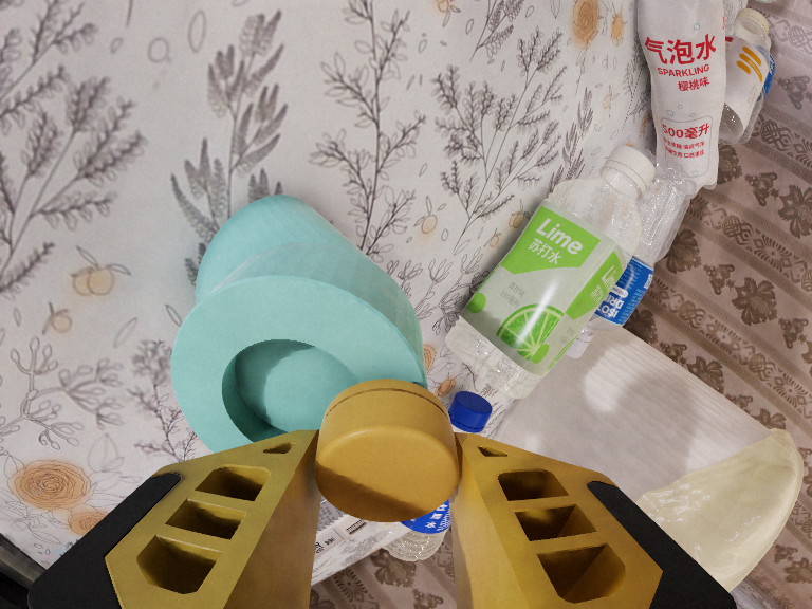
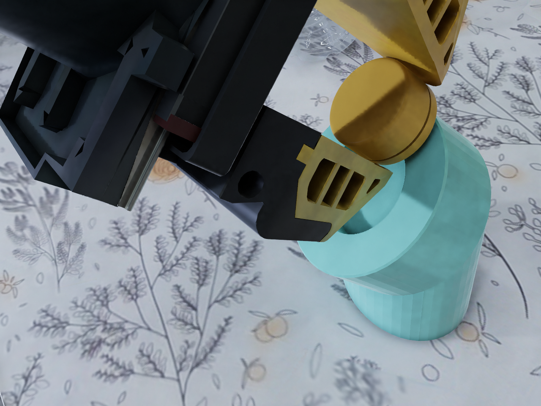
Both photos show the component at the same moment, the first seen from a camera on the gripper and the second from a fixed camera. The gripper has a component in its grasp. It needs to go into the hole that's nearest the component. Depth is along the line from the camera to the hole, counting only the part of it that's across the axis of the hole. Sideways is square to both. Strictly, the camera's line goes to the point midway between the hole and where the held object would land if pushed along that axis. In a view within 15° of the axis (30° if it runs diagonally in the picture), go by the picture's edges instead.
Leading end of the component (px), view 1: (386,430)
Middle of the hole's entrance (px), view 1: (292,406)
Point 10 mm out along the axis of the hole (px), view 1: (282,433)
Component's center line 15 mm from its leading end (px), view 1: (386,478)
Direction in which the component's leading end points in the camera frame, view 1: [-0.04, -0.40, 0.92]
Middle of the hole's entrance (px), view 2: (359,183)
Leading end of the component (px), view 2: (395,122)
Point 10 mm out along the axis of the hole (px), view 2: (340,172)
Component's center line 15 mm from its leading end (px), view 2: (367,101)
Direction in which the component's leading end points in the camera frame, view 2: [0.71, 0.33, 0.62]
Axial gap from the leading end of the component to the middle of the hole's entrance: 3.1 mm
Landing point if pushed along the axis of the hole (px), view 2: (401,126)
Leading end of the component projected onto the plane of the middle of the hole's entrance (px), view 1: (386,422)
